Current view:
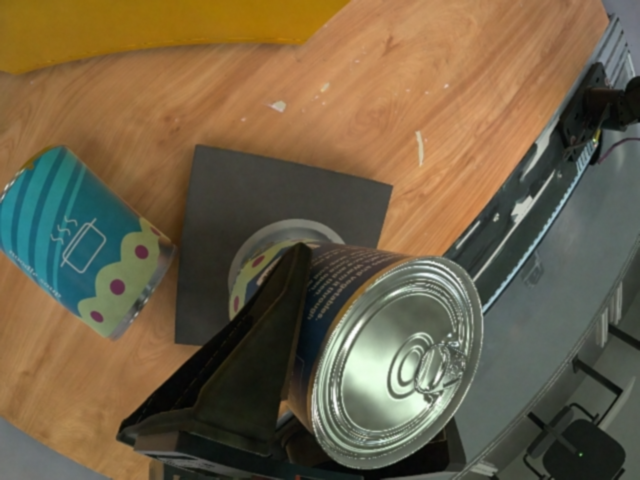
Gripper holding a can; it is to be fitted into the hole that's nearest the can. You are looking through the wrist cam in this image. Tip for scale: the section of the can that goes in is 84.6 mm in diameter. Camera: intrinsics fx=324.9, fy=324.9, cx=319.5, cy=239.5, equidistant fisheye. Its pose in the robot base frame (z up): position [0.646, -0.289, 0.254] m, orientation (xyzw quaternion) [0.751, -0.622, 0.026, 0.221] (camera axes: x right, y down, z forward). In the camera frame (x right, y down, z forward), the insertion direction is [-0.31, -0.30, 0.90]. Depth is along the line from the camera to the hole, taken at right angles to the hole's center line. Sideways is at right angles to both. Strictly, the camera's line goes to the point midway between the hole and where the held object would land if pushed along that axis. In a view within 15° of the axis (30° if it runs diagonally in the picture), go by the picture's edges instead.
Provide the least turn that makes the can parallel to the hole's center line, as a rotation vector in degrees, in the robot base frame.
[-8, -14, 0]
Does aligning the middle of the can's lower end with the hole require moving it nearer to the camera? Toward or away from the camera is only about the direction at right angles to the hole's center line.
no
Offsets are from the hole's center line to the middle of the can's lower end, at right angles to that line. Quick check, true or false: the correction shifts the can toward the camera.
False
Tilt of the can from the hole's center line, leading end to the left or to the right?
left
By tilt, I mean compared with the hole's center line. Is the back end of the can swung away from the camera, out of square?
No
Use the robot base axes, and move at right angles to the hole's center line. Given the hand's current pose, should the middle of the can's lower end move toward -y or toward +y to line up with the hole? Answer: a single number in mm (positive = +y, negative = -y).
-10.4
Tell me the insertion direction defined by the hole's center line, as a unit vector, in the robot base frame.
[0.00, 0.00, -1.00]
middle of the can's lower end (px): (292, 302)
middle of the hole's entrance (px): (293, 282)
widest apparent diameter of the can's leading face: 128 px
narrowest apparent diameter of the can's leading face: 114 px
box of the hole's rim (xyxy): [236, 227, 346, 330]
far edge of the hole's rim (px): (315, 322)
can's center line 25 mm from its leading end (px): (309, 313)
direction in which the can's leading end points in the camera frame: [-0.48, -0.07, 0.88]
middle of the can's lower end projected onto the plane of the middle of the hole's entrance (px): (280, 279)
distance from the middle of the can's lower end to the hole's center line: 10.5 mm
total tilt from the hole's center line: 16°
